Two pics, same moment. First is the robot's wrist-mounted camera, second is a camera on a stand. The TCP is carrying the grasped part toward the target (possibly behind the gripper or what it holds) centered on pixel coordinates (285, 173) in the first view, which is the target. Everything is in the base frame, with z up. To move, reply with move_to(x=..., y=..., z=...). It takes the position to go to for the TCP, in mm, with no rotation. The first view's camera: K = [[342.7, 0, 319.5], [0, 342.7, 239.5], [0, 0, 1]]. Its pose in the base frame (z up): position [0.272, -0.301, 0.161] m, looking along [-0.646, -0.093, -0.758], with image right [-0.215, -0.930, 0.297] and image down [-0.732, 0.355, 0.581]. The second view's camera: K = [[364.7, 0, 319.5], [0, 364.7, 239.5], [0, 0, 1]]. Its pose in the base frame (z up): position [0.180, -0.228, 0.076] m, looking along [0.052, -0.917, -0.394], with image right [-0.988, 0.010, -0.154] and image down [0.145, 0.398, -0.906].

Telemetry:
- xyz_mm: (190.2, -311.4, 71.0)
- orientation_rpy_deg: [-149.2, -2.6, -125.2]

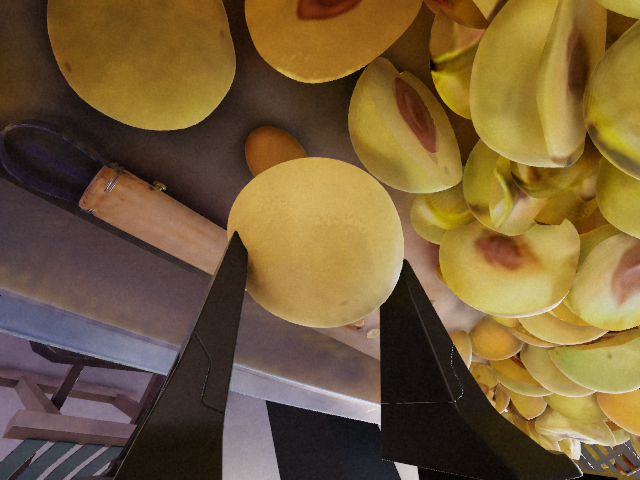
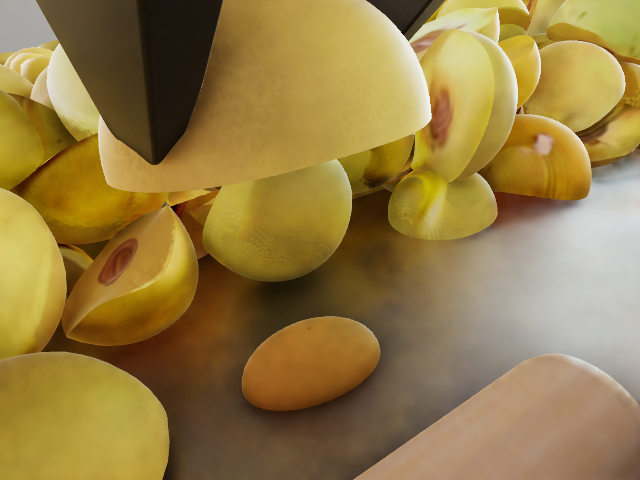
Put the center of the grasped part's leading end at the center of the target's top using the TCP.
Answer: move_to(x=192.5, y=-311.3, z=18.2)
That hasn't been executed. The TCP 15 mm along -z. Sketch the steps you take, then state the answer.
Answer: Now at (190.2, -311.4, 71.0)
Move by (0.0, 0.0, -15.0)
x: 190.2 + 0.0 = 190.2
y: -311.4 + 0.0 = -311.4
z: 71.0 - 15.0 = 56.0
Answer: move_to(x=190.2, y=-311.4, z=56.0)
